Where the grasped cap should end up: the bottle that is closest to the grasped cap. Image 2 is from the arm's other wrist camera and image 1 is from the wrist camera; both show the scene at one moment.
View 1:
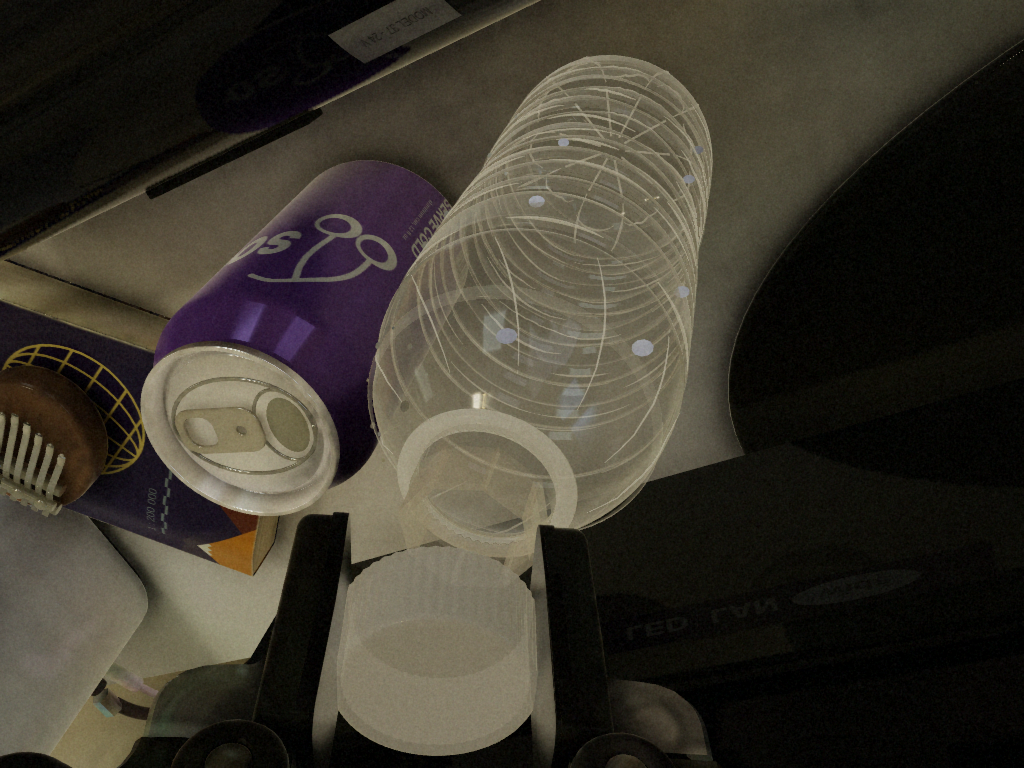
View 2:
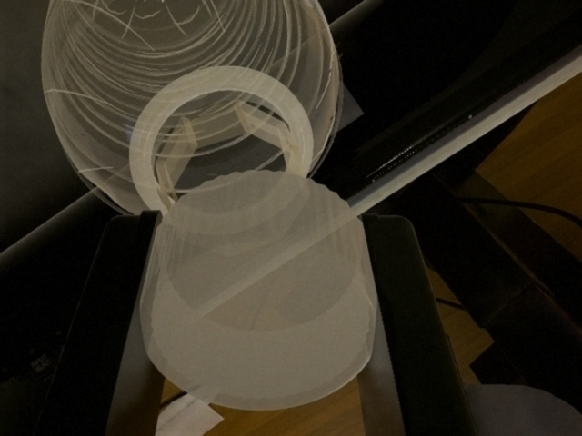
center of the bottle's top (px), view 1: (468, 537)
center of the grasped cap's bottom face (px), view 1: (439, 619)
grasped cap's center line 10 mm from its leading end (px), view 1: (436, 672)
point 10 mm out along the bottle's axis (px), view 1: (452, 580)
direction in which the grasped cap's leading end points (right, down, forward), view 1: [-0.02, -0.54, 0.84]
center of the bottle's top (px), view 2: (237, 194)
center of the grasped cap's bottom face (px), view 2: (261, 262)
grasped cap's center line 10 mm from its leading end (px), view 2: (261, 314)
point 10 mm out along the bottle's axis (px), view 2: (251, 228)
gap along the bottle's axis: 18.2 mm
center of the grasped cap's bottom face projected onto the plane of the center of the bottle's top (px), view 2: (236, 194)
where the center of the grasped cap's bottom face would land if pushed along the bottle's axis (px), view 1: (469, 537)
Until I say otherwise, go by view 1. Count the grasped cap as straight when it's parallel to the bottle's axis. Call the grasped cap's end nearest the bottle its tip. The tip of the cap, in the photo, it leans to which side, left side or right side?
left
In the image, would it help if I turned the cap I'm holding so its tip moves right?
Yes
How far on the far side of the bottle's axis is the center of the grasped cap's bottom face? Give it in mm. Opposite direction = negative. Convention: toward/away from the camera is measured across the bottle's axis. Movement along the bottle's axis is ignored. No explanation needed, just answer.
-0.1
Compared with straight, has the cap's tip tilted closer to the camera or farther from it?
Farther from the camera.
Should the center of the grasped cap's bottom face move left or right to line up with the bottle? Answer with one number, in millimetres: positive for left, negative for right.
0.3
